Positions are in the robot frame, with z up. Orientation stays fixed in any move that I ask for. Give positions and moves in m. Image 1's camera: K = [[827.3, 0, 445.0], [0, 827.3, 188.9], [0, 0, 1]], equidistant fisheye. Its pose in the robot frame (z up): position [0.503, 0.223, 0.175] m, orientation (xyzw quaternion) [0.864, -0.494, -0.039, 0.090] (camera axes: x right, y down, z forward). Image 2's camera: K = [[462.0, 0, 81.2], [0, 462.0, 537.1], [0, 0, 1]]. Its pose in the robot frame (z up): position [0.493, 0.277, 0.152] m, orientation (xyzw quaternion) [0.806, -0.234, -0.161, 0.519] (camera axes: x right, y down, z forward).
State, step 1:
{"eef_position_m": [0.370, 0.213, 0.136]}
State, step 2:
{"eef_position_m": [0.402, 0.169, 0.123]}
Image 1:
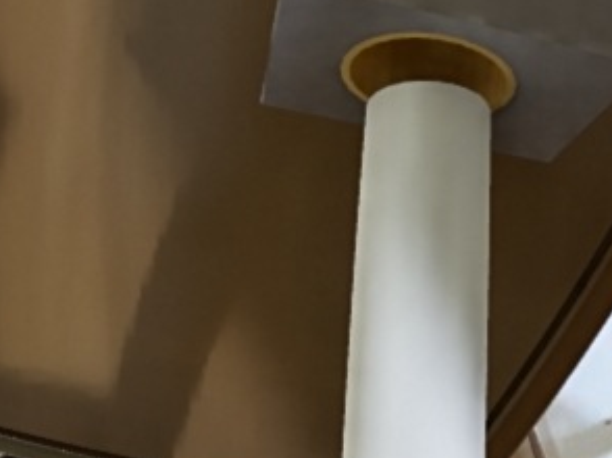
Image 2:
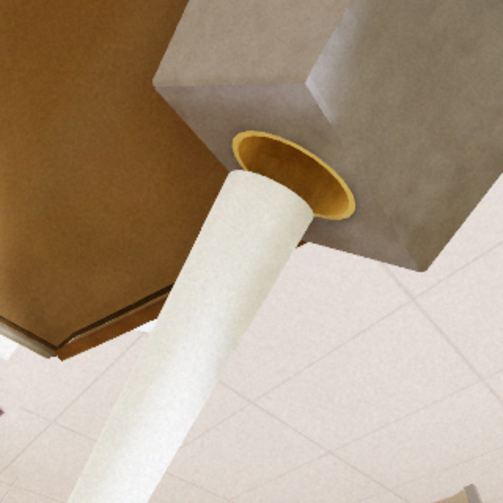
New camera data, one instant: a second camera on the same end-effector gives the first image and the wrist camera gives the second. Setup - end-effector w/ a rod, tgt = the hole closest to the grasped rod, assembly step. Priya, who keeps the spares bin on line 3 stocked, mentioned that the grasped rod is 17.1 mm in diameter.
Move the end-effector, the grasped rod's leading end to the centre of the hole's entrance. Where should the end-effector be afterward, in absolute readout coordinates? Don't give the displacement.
[0.406, 0.171, 0.125]
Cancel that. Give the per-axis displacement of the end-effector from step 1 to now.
[0.032, -0.044, -0.013]
